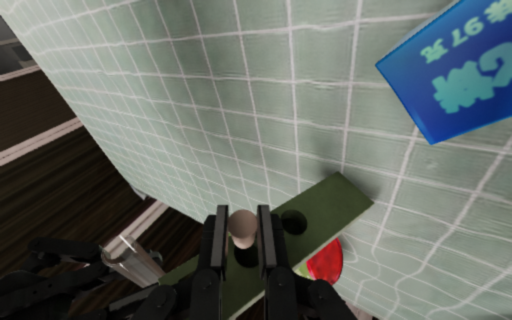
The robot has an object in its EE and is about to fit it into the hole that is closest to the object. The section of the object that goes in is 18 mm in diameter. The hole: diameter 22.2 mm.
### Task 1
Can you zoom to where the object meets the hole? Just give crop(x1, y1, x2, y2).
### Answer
crop(210, 190, 310, 290)
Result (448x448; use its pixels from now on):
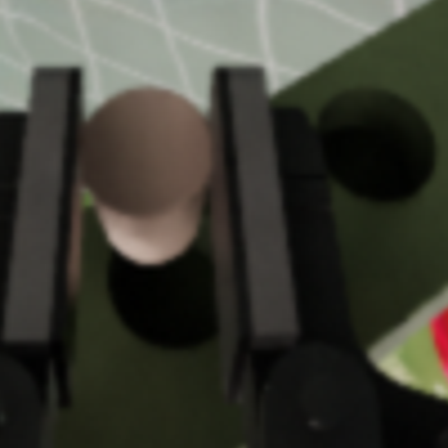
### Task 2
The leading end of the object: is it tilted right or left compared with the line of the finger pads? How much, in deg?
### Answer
right, 3 deg
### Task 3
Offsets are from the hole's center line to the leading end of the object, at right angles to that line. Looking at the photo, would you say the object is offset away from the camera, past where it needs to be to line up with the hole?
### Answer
Yes
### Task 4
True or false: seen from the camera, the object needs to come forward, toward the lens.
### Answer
True
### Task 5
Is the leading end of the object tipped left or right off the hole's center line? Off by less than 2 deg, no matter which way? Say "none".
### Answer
right
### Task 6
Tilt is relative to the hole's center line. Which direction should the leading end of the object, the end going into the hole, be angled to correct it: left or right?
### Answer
left
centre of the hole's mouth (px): [176, 274]
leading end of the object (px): [152, 214]
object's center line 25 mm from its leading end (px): [146, 152]
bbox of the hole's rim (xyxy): [107, 207, 244, 349]
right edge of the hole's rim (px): [244, 284]
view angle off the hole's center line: 19 deg
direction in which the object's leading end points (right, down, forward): [-0.01, 0.63, 0.77]
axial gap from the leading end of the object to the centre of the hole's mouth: 5.7 mm
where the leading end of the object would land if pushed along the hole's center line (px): [150, 227]
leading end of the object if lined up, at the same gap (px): [178, 262]
